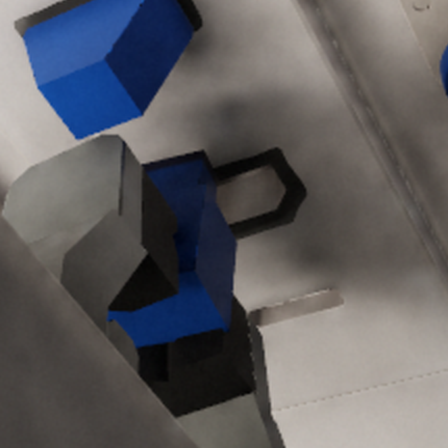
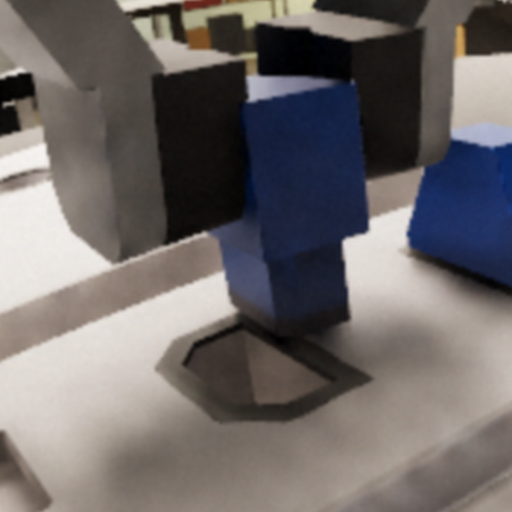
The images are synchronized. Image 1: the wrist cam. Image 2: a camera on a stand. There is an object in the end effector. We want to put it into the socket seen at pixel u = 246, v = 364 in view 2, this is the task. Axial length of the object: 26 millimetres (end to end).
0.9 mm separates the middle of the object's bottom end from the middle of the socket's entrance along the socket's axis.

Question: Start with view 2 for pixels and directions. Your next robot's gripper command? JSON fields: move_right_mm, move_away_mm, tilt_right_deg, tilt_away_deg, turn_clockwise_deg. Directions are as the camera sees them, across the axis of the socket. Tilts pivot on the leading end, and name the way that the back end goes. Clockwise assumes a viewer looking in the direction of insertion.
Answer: {"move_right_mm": -5.0, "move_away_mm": -10.3, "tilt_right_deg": 0, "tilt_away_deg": -2, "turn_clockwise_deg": 0}
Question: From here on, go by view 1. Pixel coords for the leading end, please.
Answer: x=164, y=180
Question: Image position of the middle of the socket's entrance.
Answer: x=229, y=203
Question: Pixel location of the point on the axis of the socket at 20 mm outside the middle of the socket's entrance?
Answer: x=225, y=304
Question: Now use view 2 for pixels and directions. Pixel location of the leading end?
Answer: x=283, y=308
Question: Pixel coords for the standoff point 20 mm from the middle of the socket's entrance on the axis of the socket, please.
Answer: x=216, y=182
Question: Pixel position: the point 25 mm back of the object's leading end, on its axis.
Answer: x=253, y=95
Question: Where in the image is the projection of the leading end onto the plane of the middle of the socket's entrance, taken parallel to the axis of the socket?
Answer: x=284, y=315
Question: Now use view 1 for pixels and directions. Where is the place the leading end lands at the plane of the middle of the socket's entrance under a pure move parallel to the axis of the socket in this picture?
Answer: x=164, y=176
